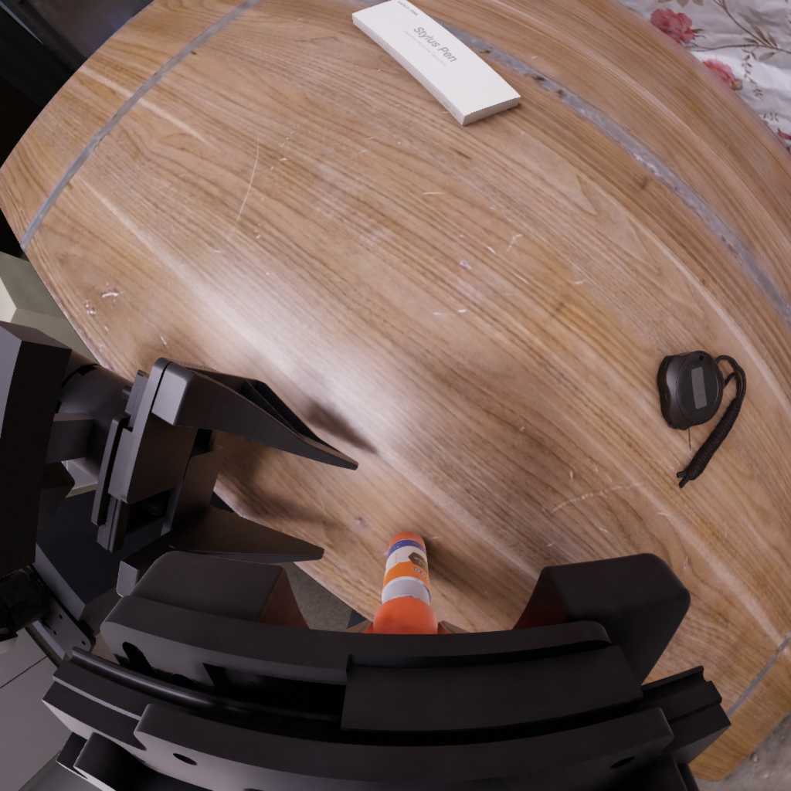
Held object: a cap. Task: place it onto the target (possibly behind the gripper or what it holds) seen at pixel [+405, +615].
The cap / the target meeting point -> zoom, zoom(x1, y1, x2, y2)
zoom(340, 520, 480, 660)
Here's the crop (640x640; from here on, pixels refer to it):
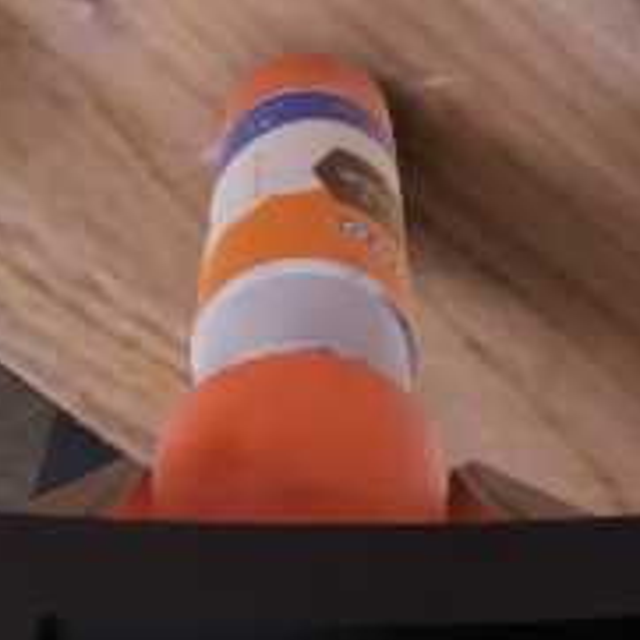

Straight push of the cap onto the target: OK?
No. Shift the cap 11.0 mm further from the camera. Then guide it straight on.
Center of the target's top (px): [302, 439]
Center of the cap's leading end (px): [297, 470]
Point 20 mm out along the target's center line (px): [300, 537]
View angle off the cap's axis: 31°
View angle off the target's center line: 31°
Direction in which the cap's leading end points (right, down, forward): [0.02, 0.03, 1.00]
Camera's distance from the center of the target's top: 20.7 cm
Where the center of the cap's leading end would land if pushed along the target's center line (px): [300, 354]
